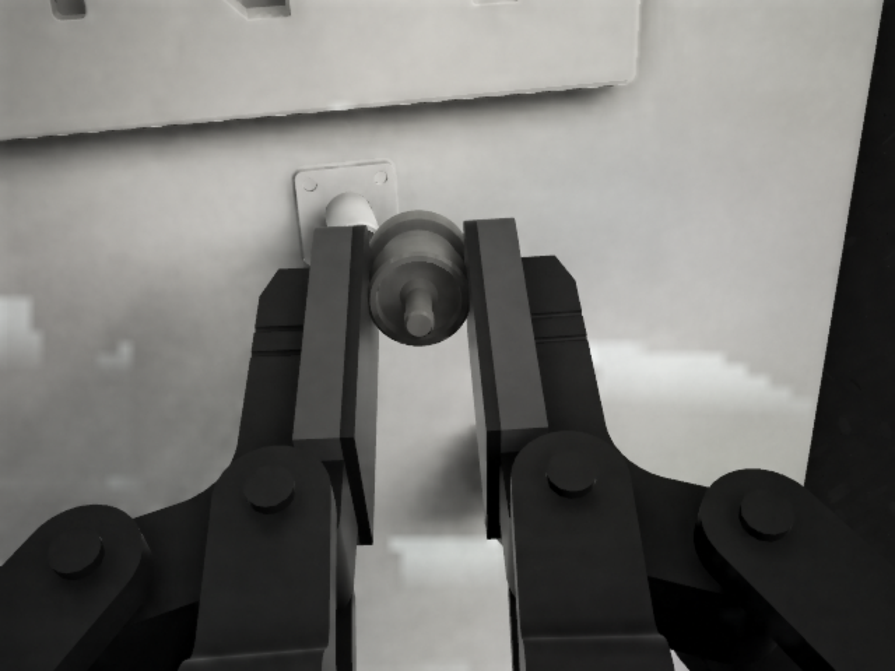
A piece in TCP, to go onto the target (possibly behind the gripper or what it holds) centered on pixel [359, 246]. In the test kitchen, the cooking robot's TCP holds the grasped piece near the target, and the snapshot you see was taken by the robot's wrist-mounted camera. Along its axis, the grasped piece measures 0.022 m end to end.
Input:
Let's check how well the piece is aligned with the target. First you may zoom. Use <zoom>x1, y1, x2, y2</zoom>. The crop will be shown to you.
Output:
<zoom>270, 110, 540, 380</zoom>
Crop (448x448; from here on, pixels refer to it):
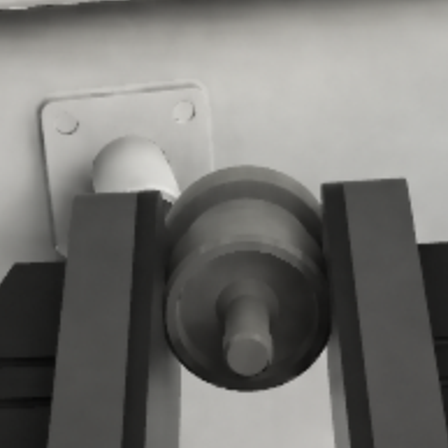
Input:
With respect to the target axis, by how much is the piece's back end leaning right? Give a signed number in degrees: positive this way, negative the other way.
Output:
-10
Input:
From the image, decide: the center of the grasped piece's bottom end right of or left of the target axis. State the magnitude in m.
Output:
right, 0.008 m
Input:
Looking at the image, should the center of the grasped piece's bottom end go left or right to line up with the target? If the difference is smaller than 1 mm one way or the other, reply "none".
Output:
left
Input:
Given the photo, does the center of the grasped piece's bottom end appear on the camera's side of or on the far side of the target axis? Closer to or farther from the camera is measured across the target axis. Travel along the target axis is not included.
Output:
camera's side
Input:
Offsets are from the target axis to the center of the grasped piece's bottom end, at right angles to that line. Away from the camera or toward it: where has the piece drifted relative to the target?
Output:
Toward it
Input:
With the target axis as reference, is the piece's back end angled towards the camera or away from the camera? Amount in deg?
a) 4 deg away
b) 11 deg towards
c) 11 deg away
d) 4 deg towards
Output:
d
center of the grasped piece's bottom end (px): [246, 244]
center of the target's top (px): [149, 225]
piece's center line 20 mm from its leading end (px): [247, 344]
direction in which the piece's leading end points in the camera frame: [-0.03, -0.45, 0.89]
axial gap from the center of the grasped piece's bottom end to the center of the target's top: 0.020 m
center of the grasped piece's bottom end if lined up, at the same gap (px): [179, 309]
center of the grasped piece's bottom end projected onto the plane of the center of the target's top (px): [209, 167]
